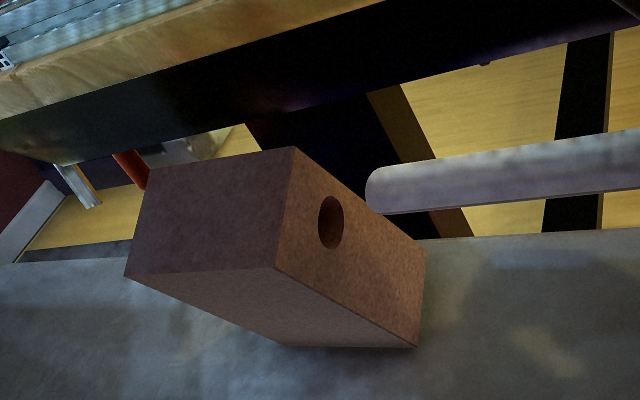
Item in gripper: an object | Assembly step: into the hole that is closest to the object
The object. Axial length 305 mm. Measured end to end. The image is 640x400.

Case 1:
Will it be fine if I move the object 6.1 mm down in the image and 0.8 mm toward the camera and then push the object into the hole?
No. Tilt the object's back end 5.8° away from the camera, pivoting on its leading end. Then make that move, and push it straight in.
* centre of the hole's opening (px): (331, 222)
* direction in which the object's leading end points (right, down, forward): [-0.77, 0.10, 0.63]
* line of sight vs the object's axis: 54.7°
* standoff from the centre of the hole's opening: 11.1 mm
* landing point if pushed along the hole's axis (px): (330, 197)
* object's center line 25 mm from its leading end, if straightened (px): (472, 180)
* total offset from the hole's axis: 6.1 mm
